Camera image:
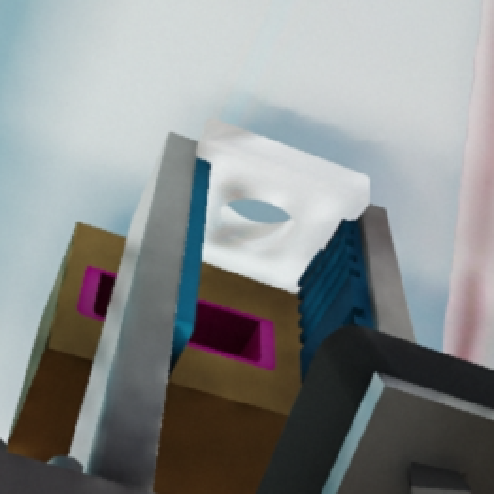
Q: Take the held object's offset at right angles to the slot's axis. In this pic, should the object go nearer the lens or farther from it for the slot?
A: Nearer
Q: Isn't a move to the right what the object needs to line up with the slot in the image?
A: No
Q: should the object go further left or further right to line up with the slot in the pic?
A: further left
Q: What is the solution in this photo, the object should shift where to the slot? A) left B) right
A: A
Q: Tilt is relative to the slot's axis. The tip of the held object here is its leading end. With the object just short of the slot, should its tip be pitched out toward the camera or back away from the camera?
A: Out toward the camera
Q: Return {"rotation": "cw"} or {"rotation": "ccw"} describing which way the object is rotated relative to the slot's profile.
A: {"rotation": "cw"}
